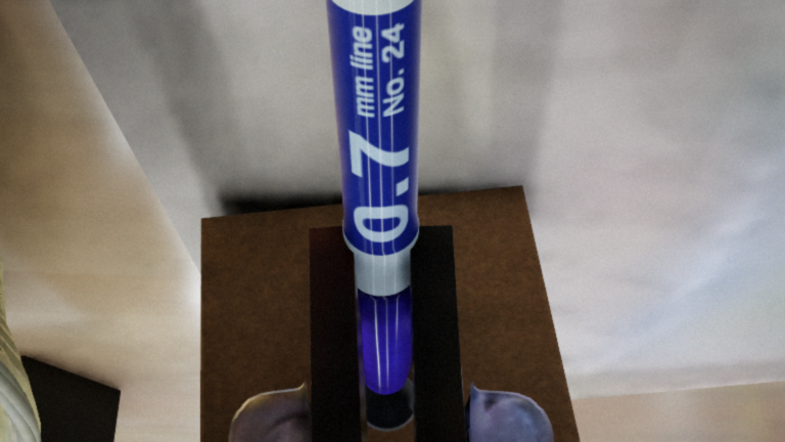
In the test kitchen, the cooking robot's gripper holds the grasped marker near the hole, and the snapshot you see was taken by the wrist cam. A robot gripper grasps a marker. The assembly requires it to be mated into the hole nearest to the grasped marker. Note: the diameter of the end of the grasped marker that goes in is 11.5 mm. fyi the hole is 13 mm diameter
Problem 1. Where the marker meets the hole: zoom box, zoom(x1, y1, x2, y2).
zoom(320, 242, 520, 442)
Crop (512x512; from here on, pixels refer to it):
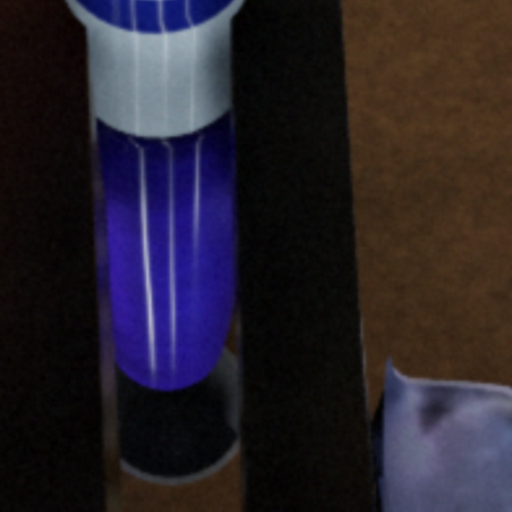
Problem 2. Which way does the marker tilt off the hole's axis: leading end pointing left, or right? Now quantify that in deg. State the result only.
0.8° left
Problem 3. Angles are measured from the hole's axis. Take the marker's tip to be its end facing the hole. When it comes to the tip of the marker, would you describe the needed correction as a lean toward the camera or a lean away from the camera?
Away
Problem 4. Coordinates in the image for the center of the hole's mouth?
x=171, y=404
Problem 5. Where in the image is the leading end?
x=167, y=335
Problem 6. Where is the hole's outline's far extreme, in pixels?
x=167, y=334
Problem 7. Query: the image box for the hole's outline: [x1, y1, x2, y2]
[98, 334, 245, 477]
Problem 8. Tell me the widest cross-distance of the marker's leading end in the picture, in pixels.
119
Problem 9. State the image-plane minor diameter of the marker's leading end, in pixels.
110
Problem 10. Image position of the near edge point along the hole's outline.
x=176, y=477
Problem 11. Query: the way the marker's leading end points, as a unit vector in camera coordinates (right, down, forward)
[0.01, 0.56, 0.83]
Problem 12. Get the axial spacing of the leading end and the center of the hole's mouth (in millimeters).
17.0
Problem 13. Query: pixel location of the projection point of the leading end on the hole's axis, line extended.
x=167, y=333
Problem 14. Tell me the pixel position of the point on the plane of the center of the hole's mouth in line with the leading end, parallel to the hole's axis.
x=172, y=407
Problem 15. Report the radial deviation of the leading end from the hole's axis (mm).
0.2
